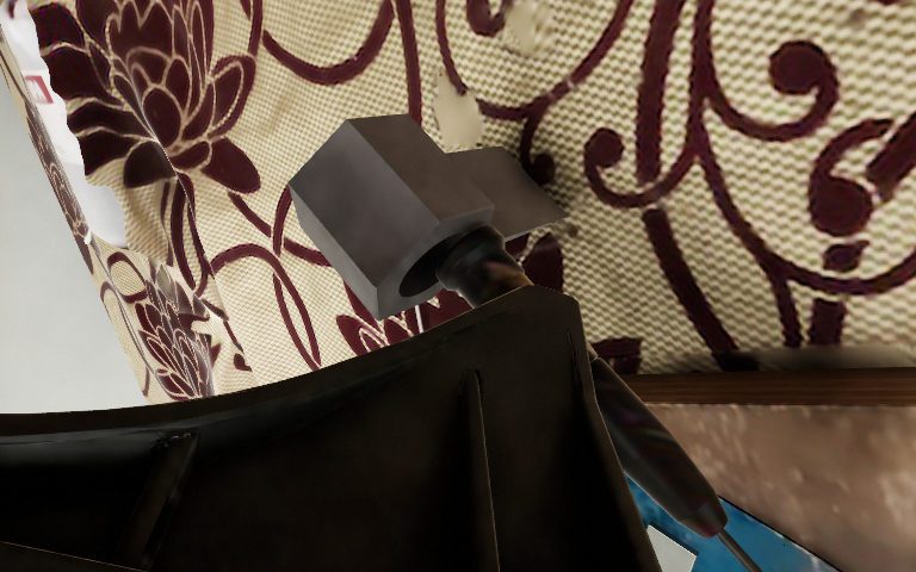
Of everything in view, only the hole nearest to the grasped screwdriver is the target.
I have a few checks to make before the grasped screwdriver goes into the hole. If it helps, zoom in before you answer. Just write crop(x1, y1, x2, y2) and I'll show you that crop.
crop(290, 110, 720, 540)
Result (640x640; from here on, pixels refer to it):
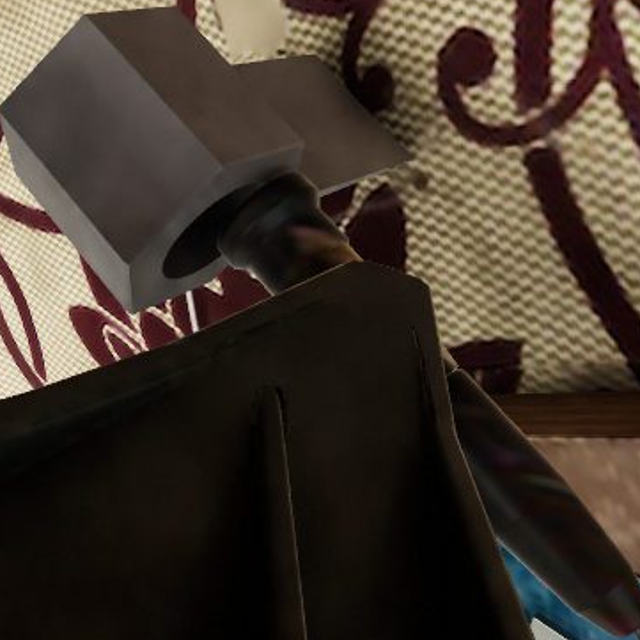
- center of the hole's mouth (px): [216, 231]
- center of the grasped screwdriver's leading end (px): [259, 210]
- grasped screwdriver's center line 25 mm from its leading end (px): [366, 329]
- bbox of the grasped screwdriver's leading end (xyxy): [214, 169, 302, 250]
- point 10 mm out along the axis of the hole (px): [257, 278]
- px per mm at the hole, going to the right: 6.4
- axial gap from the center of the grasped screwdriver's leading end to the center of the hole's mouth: 0.0022 m
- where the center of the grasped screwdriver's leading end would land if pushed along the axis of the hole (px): [250, 201]
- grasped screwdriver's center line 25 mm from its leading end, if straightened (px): [366, 329]
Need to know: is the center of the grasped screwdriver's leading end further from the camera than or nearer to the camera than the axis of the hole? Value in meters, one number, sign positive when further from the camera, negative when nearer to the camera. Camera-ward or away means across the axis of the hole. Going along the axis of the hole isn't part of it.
-0.0003
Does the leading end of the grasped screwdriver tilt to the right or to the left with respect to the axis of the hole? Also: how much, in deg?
0.1° left
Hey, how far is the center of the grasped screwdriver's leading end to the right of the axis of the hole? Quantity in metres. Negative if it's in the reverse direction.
0.0071
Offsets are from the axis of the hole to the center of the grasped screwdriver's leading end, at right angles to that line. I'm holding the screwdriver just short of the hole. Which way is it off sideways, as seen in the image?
Right.
